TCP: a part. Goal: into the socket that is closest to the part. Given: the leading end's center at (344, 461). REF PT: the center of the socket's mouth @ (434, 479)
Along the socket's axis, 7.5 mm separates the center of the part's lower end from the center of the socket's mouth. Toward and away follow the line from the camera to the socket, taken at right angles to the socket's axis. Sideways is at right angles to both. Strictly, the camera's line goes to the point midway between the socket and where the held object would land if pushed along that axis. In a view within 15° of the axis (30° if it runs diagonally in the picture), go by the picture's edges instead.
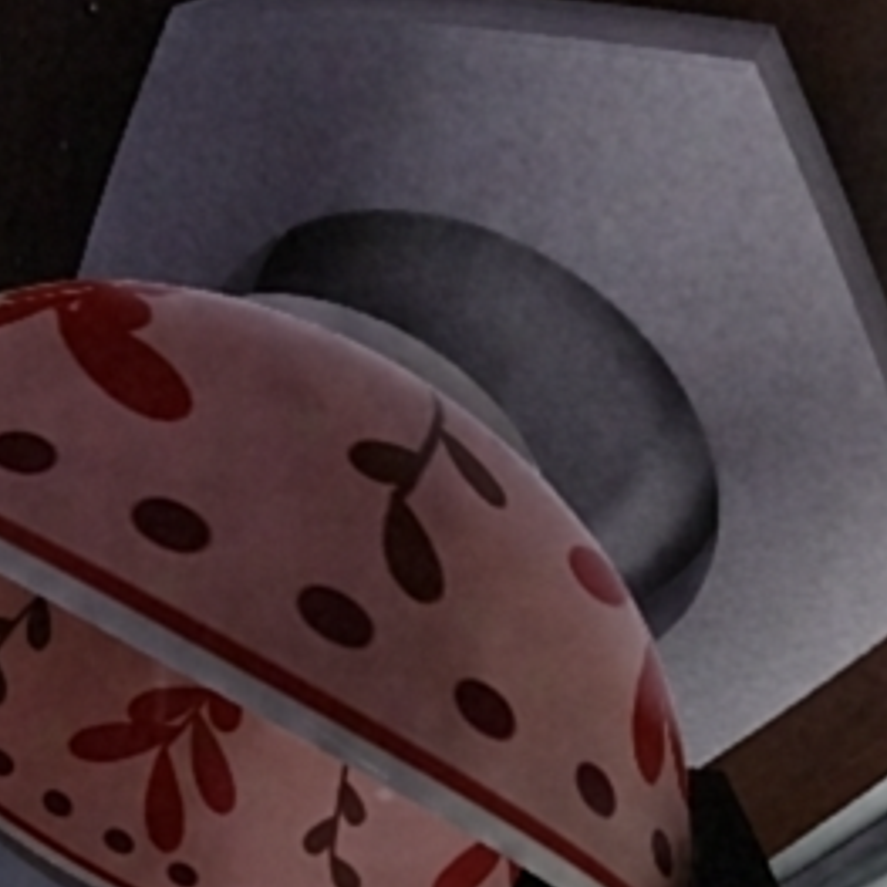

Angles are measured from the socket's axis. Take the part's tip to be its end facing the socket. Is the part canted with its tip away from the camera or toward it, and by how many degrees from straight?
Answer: Tip toward the camera, 9°
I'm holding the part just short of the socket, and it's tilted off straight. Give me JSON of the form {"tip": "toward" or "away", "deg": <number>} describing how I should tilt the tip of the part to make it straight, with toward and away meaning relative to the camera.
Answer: {"tip": "away", "deg": 9}
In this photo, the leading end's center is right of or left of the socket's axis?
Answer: Left
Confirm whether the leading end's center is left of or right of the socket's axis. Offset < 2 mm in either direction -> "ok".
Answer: Left
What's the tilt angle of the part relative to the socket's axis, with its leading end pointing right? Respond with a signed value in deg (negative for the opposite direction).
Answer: -7
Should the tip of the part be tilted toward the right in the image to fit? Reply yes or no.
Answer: yes
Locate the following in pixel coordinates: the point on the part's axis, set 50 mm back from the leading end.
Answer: (171, 791)
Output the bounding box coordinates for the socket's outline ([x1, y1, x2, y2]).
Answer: [196, 210, 718, 679]
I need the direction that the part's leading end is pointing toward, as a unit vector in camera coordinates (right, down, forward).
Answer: [0.22, -0.62, 0.75]
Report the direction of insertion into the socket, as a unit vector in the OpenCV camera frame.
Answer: [0.23, -0.45, 0.86]
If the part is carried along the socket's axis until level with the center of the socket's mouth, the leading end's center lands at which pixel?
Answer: (369, 431)
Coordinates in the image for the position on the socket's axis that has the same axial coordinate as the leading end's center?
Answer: (412, 511)
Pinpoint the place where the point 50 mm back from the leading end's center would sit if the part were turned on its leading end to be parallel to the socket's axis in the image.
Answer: (132, 737)
